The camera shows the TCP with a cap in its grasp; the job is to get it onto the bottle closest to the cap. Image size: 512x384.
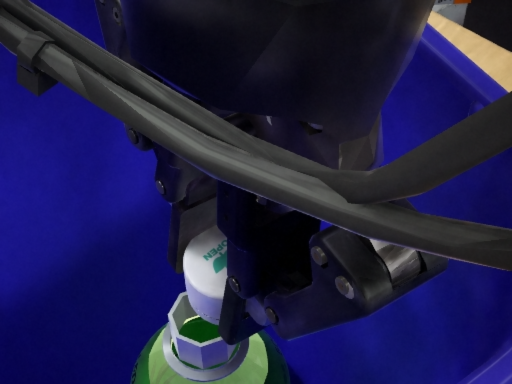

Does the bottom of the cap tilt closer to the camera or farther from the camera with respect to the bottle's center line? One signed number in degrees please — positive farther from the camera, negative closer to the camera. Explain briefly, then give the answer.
If it were straight, the cap would be seen about 31° from end-on
It's seen about 28° from end-on
Its tail end leans 31 - 28 = 3° closer to the camera, so its bottom points farther from the camera
So: 3
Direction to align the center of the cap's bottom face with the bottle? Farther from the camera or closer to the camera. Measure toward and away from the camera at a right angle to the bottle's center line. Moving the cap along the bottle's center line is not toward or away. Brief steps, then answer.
Bottom at (229, 288), bottle at (202, 315)
Gap along the axis ≈ 4.6 mm
Pushed straight on, it lands at (229, 295)
Its miss has a component of 17.8 px farther from the camera
Scale that way ≈ 2.45 px/mm
Offset = 17.8 / 2.45 = 7.3 mm
So: Closer
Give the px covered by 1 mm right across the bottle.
2.8
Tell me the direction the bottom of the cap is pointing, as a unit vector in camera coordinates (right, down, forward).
[0.02, 0.56, 0.83]
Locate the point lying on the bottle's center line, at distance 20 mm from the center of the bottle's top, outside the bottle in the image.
(199, 285)
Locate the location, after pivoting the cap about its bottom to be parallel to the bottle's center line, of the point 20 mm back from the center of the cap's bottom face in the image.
(227, 257)
